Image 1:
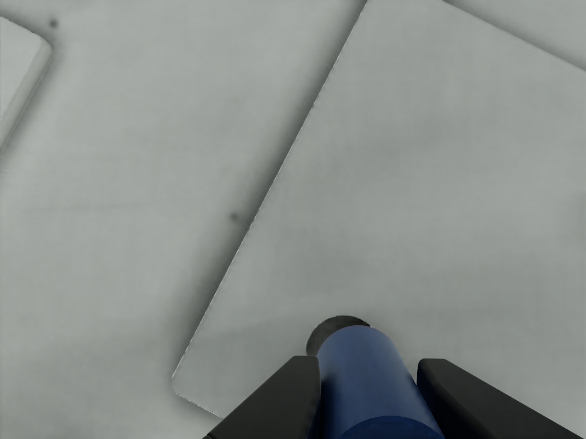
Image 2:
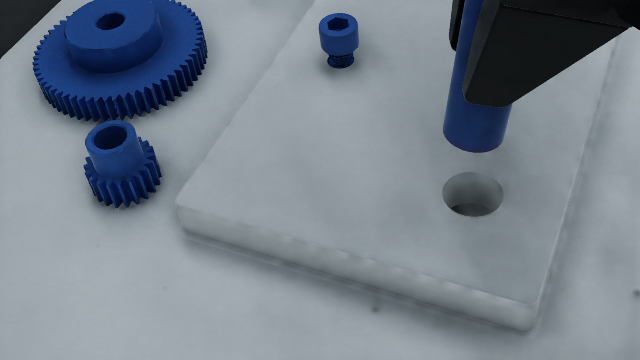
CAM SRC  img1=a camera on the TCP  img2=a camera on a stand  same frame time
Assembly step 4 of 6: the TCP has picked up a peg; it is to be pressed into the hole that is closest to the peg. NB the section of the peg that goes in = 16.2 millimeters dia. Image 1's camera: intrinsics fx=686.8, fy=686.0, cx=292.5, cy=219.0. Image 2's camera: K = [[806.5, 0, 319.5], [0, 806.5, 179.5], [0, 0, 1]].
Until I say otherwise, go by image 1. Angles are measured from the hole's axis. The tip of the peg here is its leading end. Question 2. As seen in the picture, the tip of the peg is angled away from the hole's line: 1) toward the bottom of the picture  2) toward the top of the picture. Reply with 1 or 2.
2
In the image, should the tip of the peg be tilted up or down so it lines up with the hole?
down
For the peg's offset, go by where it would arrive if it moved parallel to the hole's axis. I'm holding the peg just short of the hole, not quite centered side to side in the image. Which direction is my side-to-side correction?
Leftward.
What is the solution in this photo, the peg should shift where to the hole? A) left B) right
A
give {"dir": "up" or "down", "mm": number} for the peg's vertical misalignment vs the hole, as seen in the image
{"dir": "up", "mm": 1}
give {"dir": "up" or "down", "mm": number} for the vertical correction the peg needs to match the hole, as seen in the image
{"dir": "down", "mm": 1}
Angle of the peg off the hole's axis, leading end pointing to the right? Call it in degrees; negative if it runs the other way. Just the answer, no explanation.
-0.9
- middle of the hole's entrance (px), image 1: (344, 353)
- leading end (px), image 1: (357, 366)
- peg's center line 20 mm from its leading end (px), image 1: (368, 401)
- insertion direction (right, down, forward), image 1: [0.02, 0.05, 1.00]
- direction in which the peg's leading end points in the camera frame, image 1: [0.01, -0.06, 1.00]
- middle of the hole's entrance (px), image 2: (472, 193)
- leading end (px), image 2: (473, 133)
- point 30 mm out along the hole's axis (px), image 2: (478, 114)
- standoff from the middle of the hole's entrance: 22 mm
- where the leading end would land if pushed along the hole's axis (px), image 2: (468, 189)
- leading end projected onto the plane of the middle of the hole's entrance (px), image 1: (350, 350)
